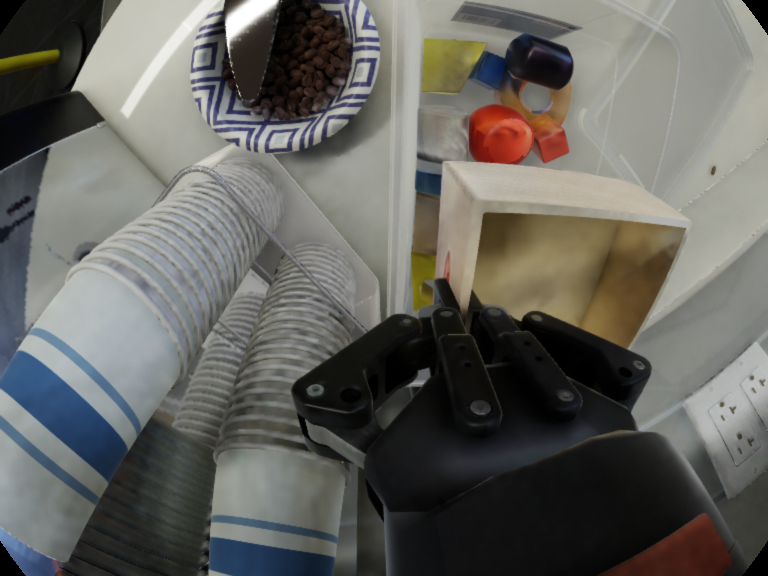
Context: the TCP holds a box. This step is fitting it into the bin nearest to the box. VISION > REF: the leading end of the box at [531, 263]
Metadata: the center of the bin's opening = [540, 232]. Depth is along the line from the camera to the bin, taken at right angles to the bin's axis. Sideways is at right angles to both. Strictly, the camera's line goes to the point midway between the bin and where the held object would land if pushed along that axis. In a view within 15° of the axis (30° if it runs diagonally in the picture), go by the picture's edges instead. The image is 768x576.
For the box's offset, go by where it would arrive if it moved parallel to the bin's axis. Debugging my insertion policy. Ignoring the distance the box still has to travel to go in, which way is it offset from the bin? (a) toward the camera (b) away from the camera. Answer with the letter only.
b

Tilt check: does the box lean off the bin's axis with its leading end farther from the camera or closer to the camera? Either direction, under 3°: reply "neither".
neither

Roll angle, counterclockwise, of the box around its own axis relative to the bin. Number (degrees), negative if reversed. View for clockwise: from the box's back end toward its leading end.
1.9

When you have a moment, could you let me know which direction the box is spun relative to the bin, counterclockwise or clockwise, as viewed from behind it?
Counterclockwise

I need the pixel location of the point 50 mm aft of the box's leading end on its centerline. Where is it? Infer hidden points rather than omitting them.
[563, 311]

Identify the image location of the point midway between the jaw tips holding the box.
[447, 294]

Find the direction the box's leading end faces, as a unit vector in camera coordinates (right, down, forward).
[-0.02, -0.60, 0.80]

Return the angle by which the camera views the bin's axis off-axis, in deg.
38.8°

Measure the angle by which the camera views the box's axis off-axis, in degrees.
41.4°

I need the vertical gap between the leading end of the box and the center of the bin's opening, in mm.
8.4 mm

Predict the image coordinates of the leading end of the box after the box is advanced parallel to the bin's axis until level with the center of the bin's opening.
[526, 256]

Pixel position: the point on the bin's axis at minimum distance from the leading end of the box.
[546, 238]
